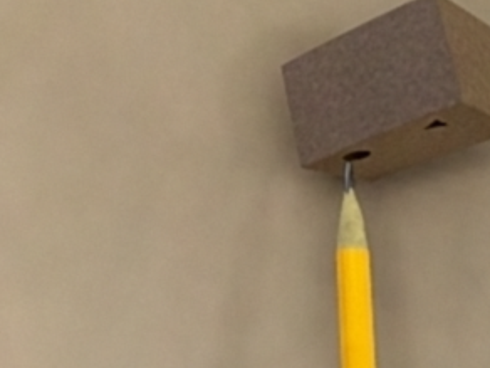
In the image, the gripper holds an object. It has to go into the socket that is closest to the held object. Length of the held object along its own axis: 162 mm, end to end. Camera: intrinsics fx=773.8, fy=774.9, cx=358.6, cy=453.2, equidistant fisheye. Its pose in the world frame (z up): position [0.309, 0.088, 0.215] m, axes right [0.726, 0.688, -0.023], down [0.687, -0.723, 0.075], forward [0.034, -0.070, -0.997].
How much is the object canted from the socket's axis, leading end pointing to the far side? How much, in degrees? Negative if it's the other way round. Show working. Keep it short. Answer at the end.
If it were straight, the object would be seen about 73° from end-on
It's seen about 58° from end-on
Its rear end leans 73 - 58 = 15° to the near side, so its leading end points to the far side
=> 15
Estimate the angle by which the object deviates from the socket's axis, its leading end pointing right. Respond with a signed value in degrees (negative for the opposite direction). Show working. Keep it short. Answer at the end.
Leading end at [347, 160]
50 mm back along its center line: [357, 349]
If it were straight, that would be at [387, 355]
The difference has a component of 26.8 px left
At about 4.27 px/mm, that's 26.8 / 4.27 = 6.3 mm
Its rear end leans asin(6.3 / 50) = 7° that way, so its leading end points right
=> 7
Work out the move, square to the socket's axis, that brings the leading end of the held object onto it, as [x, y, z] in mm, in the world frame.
[1.4, 2.0, -0.2]
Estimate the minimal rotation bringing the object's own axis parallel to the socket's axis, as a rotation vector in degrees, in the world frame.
[8, 12, 8]
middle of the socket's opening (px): [356, 155]
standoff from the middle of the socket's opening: 0.9 mm
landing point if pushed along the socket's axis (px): [347, 157]
